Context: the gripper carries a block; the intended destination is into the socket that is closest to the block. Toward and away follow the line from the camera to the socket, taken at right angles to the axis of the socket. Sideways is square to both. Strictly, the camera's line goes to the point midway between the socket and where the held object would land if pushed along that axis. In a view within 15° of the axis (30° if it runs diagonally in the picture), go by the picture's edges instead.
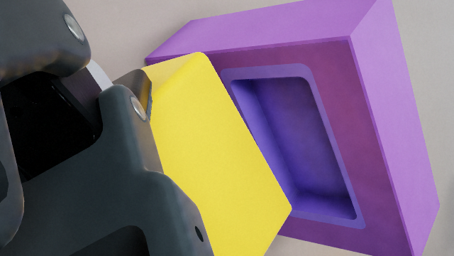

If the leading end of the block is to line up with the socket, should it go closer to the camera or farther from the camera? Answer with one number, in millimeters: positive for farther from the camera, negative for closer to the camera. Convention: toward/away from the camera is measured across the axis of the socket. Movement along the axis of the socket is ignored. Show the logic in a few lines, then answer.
Leading end at [217, 140], socket at [295, 152]
Gap along the axis ≈ 20.1 mm
Pushed straight in, it lands at [249, 104]
Its miss has a component of 10.1 px closer to the camera
Scale that way ≈ 1.78 px/mm
Offset = 10.1 / 1.78 = 5.7 mm
=> +5.7
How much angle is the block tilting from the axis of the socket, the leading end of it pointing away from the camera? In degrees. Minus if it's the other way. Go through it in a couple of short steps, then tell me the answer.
If it were straight, the block would be seen about 56° from end-on
It's seen about 54° from end-on
Its rear end leans 56 - 54 = 2° closer to the camera, so its leading end points farther from the camera
=> +2
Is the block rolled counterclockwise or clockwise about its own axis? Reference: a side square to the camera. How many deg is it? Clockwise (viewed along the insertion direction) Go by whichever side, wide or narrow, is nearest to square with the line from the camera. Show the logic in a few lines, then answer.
Across its leading end, its midline runs from [169, 59] to [259, 209]
Square to the camera, that would run from [145, 78] to [290, 202]
So it's rolled about 30° clockwise
=> clockwise, 30°
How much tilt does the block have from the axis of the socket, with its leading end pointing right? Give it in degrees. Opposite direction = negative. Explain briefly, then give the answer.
Leading end at [217, 140]
20 mm back along its center line: [183, 182]
If it were straight, that would be at [181, 182]
The difference has a component of 0.8 px right
At about 3.32 px/mm, that's 0.8 / 3.32 = 0.2 mm
Its rear end leans asin(0.2 / 20) = 1° that way, so its leading end points left
=> -1
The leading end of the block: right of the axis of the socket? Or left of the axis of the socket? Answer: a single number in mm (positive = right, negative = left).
-23.2
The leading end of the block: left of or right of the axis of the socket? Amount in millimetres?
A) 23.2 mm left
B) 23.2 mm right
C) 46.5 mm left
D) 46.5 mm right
A
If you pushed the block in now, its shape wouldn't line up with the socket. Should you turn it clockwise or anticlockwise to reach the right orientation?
Turn it clockwise.
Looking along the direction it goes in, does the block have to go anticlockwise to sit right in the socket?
No
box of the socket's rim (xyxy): [227, 76, 358, 220]
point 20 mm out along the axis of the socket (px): [268, 191]
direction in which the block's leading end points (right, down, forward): [0.51, -0.60, 0.61]
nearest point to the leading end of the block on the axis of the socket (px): [267, 191]
